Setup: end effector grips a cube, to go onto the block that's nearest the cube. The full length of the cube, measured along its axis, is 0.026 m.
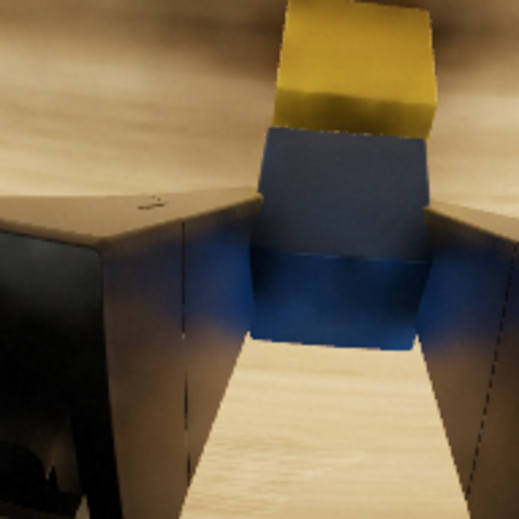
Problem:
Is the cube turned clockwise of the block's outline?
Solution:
No.

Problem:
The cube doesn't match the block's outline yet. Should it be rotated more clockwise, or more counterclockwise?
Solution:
It should be rotated more clockwise.

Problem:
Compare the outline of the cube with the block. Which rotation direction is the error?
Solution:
Counterclockwise

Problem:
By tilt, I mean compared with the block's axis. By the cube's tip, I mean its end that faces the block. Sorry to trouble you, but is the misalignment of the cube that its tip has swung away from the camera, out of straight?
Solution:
Yes

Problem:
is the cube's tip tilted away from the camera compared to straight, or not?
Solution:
yes

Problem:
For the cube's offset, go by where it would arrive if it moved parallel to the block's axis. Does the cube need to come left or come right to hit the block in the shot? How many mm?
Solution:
Right, 0.8 mm

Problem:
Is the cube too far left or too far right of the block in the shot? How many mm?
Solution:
Left, 0.8 mm
